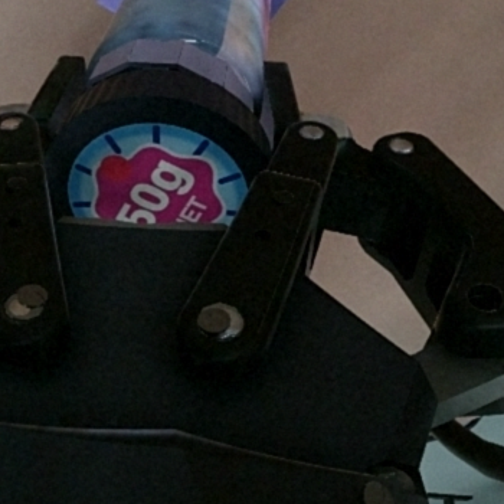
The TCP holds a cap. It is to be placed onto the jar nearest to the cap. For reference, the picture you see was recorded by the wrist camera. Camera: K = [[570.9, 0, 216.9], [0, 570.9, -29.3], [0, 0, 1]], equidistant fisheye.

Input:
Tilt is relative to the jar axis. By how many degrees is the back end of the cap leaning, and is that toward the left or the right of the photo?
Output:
3°, toward the right.
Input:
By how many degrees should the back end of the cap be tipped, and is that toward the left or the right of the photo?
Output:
3°, toward the left.
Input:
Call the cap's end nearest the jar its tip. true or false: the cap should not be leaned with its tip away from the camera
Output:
true
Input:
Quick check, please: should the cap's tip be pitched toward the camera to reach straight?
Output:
Yes
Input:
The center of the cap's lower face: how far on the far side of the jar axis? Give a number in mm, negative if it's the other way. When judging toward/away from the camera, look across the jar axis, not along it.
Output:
0
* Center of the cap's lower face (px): (162, 168)
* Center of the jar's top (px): (162, 134)
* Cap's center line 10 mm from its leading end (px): (158, 192)
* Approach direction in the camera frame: [0.12, -0.44, 0.89]
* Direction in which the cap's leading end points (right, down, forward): [0.01, -0.23, 0.97]
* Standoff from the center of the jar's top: 11 mm
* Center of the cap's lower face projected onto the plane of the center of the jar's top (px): (171, 137)
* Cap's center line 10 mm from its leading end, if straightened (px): (153, 199)
